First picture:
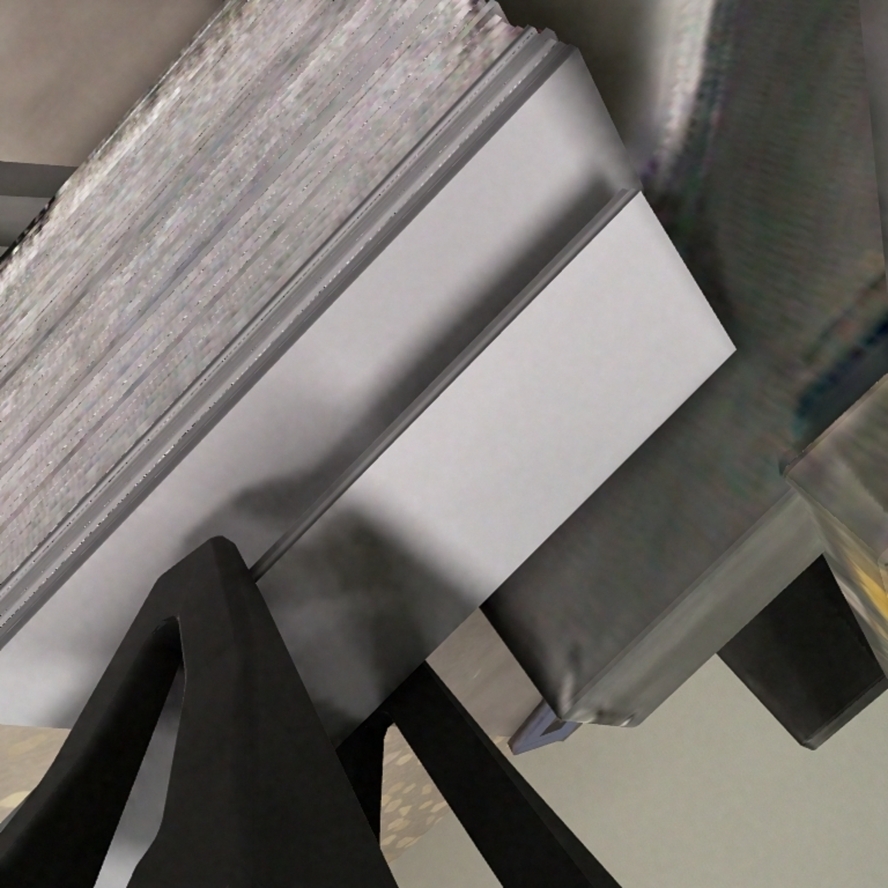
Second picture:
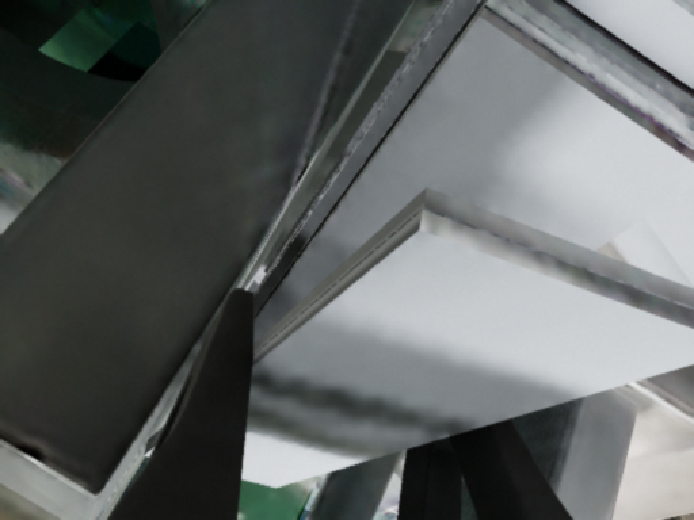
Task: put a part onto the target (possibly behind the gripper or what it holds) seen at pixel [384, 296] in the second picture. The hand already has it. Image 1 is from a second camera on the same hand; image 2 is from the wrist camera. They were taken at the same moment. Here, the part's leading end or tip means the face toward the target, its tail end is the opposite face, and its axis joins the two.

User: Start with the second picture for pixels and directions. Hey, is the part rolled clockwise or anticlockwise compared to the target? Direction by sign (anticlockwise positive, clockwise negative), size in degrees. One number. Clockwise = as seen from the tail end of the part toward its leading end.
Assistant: -3

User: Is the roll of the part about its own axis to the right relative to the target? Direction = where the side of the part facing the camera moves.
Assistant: yes

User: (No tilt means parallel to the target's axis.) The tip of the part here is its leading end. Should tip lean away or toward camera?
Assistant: away

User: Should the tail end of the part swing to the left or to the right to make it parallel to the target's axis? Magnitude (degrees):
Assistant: 16 degrees left

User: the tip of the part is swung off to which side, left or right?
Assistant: left

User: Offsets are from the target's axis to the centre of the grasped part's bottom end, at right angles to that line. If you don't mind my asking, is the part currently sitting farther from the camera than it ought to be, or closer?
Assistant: closer

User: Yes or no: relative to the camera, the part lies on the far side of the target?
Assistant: No
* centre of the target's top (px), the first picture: (269, 482)
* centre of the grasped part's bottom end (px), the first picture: (338, 611)
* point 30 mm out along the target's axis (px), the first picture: (342, 608)
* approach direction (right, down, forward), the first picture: [-0.51, -0.63, 0.58]
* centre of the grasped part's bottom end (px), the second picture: (315, 403)
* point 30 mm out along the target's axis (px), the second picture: (320, 423)
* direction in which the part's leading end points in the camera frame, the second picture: [0.17, -0.89, 0.43]
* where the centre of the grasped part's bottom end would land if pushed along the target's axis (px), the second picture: (376, 284)
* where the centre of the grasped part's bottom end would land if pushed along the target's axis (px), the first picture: (271, 495)
